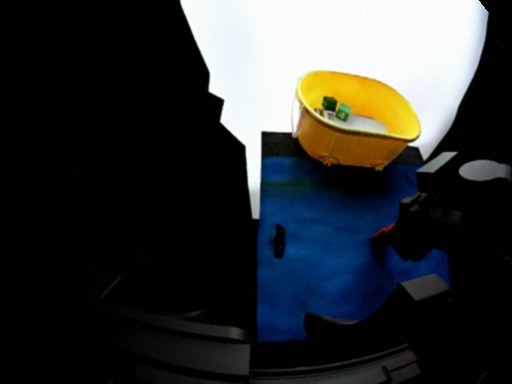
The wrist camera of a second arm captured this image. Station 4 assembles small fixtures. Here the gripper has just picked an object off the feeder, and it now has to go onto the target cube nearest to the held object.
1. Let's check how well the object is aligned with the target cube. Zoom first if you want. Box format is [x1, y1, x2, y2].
[340, 200, 440, 300]
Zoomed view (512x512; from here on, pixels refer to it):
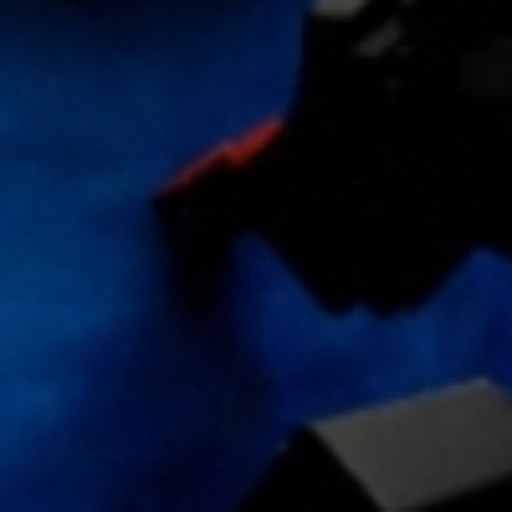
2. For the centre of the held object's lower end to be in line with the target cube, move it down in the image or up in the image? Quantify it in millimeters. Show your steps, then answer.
Leading end at (231, 194), target cube at (228, 192)
Gap along the axis ≈ 4.6 mm
Pushed straight on, it lands at (225, 197)
Its miss has a component of 3.1 px down in the image
Scale that way ≈ 2.53 px/mm
Offset = 3.1 / 2.53 = 1.2 mm
Final answer: Up, 1.2 mm
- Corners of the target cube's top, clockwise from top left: (184, 181), (231, 141), (270, 202), (224, 245)
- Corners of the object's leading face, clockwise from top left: (186, 178), (238, 144), (275, 209), (224, 245)
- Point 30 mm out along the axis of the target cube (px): (272, 171)
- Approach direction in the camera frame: [0.00, 0.44, 0.90]
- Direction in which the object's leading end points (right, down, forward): [0.05, 0.49, 0.87]
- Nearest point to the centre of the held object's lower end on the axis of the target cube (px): (234, 189)
